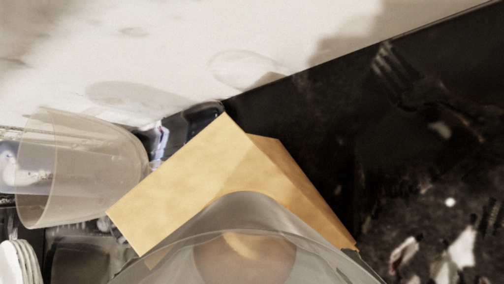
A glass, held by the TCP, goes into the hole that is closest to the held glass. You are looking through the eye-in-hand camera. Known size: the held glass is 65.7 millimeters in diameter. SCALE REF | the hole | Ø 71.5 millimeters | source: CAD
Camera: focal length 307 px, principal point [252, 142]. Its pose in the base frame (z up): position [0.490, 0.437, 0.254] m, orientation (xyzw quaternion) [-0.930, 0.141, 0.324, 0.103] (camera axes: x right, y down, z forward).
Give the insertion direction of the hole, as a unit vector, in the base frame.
[-0.65, 0.00, -0.76]

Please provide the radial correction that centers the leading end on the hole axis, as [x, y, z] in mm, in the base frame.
[0.3, -0.1, -0.2]

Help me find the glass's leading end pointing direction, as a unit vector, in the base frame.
[-0.63, 0.16, -0.76]

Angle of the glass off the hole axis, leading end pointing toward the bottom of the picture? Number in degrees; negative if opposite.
-9

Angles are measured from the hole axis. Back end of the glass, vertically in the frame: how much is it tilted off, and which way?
9°, down

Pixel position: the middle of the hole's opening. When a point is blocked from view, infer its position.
[245, 246]

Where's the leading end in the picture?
[244, 246]

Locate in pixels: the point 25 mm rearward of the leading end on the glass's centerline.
[244, 256]

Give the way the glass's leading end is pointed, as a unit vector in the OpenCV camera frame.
[-0.02, 0.13, 0.99]

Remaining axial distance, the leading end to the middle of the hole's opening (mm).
Hard to tell when looking along the axis: roughly 0 to 10 mm. A side view would help.

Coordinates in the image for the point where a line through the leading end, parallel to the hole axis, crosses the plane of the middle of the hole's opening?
[245, 246]

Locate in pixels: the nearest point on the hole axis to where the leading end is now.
[245, 246]
